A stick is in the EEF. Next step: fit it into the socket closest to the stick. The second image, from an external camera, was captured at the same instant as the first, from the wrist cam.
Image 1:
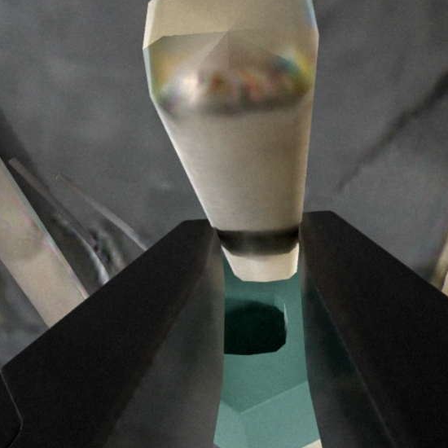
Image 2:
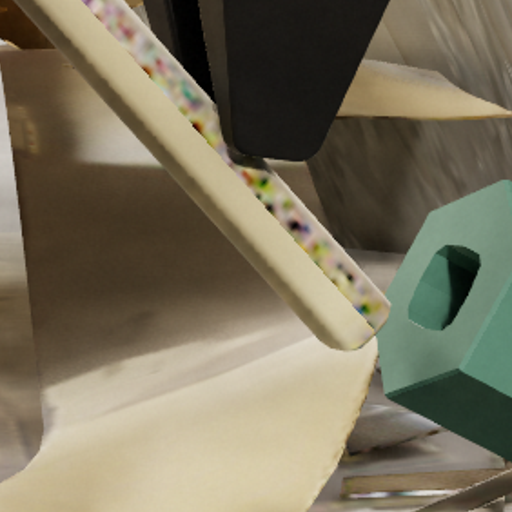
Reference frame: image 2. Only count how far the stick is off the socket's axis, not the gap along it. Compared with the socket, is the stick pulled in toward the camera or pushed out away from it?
Pushed out
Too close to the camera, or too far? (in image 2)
Too far.
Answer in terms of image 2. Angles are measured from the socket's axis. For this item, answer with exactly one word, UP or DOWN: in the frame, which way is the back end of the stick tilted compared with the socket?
UP
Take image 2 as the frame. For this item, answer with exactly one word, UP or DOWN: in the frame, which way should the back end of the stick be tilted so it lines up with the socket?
DOWN
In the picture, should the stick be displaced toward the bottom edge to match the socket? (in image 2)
No
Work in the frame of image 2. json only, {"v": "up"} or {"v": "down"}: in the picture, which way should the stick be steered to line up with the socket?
{"v": "up"}
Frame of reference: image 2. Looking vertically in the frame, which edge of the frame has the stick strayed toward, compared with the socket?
The bottom edge
